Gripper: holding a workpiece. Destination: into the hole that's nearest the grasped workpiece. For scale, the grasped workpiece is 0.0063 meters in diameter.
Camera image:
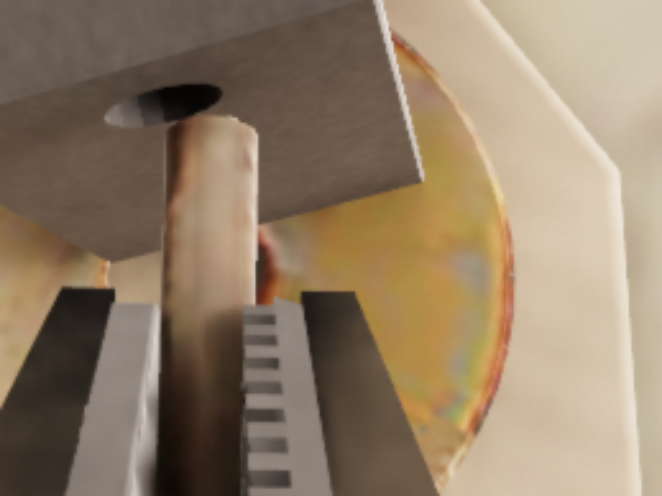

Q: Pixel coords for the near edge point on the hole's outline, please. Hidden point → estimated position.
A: (158, 88)
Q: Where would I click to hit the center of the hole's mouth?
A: (163, 106)
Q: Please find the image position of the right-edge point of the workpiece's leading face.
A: (257, 130)
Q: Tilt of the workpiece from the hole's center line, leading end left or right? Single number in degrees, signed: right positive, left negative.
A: +13
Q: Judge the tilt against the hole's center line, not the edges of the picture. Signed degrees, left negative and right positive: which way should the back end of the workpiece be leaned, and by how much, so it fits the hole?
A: +13°
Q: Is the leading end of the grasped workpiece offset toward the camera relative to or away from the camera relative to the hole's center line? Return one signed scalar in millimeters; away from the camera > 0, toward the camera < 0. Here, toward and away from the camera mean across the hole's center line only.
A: -2.8
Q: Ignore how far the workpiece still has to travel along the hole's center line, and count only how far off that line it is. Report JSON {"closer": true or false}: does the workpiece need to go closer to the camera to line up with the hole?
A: {"closer": false}
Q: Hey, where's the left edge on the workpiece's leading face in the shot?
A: (165, 132)
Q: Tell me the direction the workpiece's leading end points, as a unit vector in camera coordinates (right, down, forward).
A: [0.02, -0.97, 0.25]
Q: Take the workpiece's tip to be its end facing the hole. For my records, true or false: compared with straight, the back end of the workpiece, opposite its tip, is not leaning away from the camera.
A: True
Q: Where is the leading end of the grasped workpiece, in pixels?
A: (211, 131)
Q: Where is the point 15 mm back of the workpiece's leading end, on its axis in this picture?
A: (207, 339)
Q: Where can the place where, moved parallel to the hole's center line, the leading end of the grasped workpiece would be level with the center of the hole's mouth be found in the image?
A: (200, 85)
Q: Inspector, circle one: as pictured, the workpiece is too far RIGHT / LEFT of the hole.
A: Right
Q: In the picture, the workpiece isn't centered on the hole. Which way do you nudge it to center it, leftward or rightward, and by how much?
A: Leftward, 2.8 mm
